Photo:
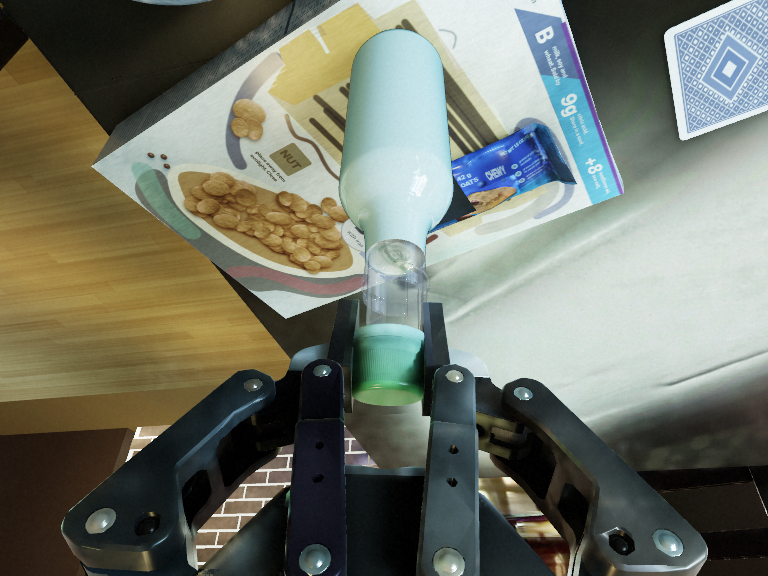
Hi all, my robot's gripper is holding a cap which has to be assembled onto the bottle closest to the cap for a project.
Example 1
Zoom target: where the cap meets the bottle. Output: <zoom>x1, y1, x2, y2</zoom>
<zoom>320, 270, 450, 400</zoom>
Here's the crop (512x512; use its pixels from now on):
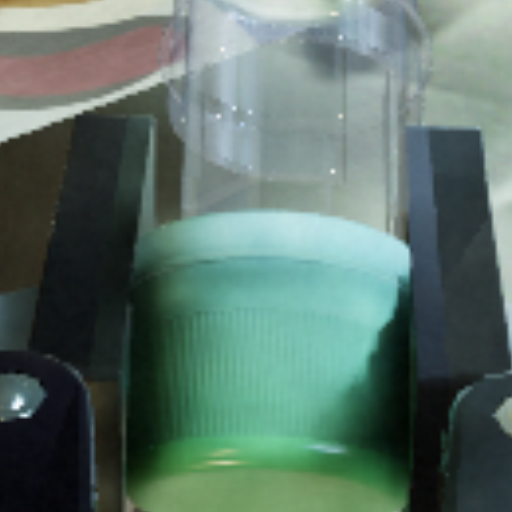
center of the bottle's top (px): (293,236)
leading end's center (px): (272,266)
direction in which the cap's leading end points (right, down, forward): [0.03, -0.89, 0.45]
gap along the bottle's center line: 2.6 mm
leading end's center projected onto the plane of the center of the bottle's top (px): (272,240)
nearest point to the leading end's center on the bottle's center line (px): (293,261)

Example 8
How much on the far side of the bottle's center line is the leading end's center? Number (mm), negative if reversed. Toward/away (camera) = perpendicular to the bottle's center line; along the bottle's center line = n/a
0.8

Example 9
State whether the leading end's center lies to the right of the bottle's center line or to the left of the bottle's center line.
left

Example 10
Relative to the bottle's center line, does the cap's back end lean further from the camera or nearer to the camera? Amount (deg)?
10° further

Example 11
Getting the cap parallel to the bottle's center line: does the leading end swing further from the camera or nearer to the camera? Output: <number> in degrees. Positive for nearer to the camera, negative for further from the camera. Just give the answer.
-10
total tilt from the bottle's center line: 10°
